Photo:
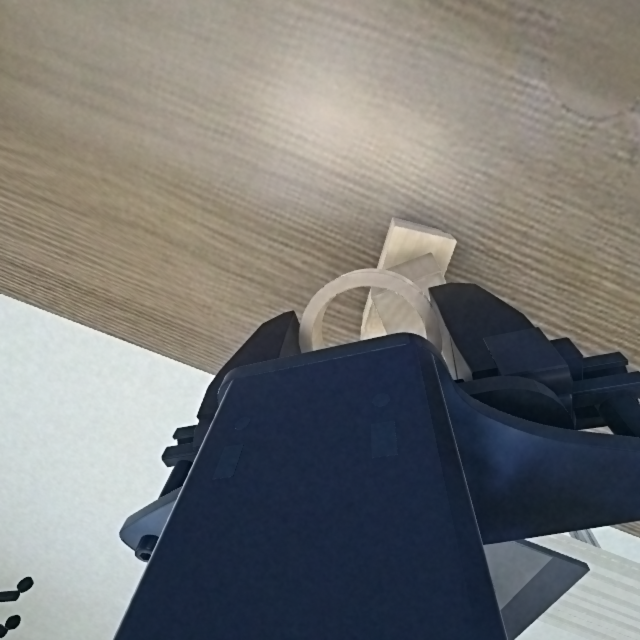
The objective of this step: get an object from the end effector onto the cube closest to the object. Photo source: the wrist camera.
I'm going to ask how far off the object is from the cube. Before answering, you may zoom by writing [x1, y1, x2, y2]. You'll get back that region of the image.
[150, 140, 490, 480]
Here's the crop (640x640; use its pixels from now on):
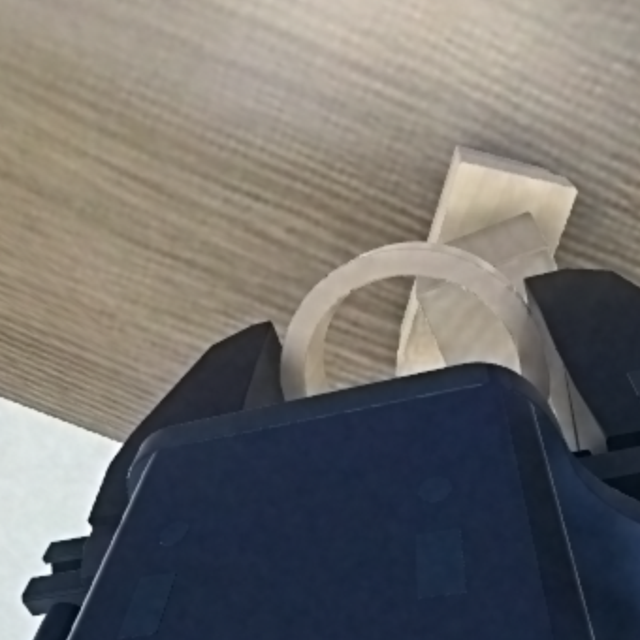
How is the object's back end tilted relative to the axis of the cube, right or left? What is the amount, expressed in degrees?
left, 1°
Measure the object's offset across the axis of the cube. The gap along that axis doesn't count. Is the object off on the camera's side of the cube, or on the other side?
the camera's side
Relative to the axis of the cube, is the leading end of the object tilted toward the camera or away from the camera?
away
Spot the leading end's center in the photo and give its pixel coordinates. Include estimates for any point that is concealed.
(416, 359)
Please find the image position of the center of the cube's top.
(503, 328)
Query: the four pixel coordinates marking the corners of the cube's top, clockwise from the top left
(413, 293), (551, 243), (592, 363), (459, 405)
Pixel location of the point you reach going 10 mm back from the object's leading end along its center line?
(412, 373)
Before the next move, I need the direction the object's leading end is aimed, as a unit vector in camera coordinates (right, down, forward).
[0.20, -0.19, 0.96]
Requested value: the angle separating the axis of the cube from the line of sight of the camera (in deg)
23°
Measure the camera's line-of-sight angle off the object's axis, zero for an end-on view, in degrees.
13°
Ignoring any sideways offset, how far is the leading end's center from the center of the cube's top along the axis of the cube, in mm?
31.2 mm
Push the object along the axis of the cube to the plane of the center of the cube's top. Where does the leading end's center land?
(418, 299)
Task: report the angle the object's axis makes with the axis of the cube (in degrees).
12°
